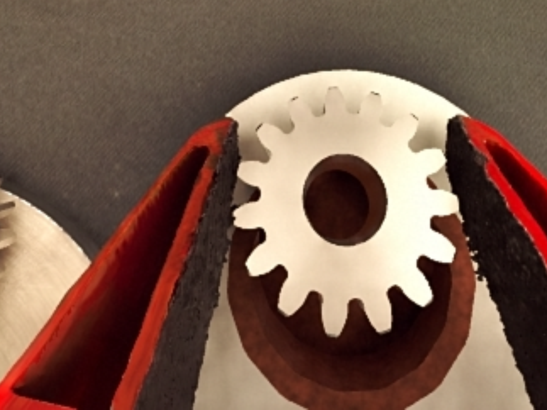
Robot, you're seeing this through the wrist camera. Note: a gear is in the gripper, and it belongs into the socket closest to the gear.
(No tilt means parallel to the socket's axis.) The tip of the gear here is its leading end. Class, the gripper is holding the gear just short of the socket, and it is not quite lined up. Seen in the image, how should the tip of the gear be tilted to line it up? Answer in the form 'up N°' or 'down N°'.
up 13°

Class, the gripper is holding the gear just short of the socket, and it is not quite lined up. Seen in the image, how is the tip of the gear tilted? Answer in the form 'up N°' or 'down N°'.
down 13°

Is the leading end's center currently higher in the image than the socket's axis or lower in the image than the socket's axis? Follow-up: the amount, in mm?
Higher, 16.5 mm
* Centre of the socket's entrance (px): (349, 273)
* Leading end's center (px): (336, 203)
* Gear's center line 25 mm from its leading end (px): (344, 198)
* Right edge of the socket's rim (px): (451, 274)
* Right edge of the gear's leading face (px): (427, 204)
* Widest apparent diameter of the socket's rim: 225 px
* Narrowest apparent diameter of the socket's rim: 200 px
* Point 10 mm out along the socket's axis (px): (354, 290)
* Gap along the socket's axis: 5.5 mm
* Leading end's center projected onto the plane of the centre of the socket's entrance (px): (335, 199)
